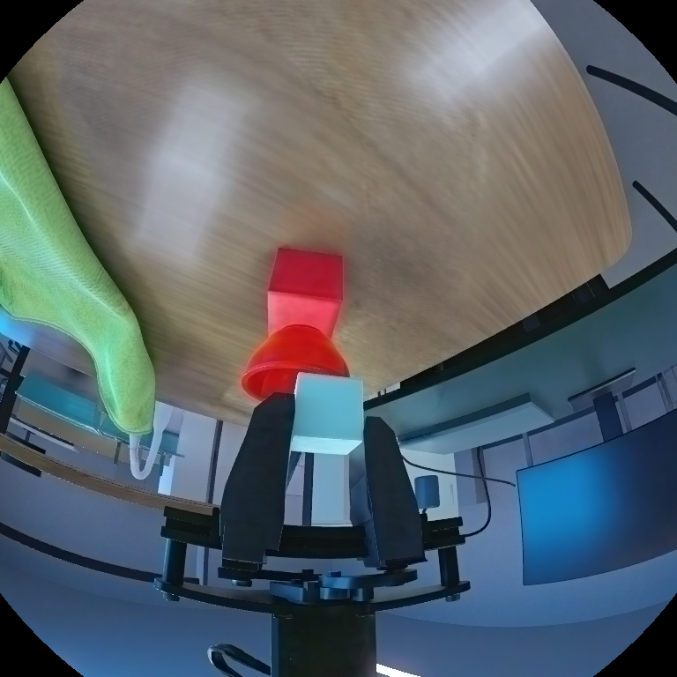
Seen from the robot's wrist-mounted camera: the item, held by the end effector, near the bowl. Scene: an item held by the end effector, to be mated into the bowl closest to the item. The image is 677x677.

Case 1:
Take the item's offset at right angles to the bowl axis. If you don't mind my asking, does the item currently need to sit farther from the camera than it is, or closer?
farther
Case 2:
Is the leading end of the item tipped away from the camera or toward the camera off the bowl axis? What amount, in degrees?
Away, 1°
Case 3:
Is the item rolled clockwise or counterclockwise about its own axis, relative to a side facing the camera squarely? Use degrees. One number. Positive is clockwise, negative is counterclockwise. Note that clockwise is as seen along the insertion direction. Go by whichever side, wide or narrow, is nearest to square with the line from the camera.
9
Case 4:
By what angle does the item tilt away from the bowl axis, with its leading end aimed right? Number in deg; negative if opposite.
0
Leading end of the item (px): (325, 388)
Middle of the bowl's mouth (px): (296, 391)
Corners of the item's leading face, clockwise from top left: (298, 370), (363, 377), (347, 402), (293, 396)
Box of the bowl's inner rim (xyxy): [247, 368, 347, 408]
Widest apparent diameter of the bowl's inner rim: 101 px
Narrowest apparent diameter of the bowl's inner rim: 39 px
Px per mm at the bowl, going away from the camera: 0.9
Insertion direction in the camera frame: [0.01, -0.83, 0.55]
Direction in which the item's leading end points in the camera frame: [0.01, -0.83, 0.56]
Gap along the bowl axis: 2 mm
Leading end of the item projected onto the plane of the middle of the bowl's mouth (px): (325, 382)
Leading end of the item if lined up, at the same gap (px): (296, 396)
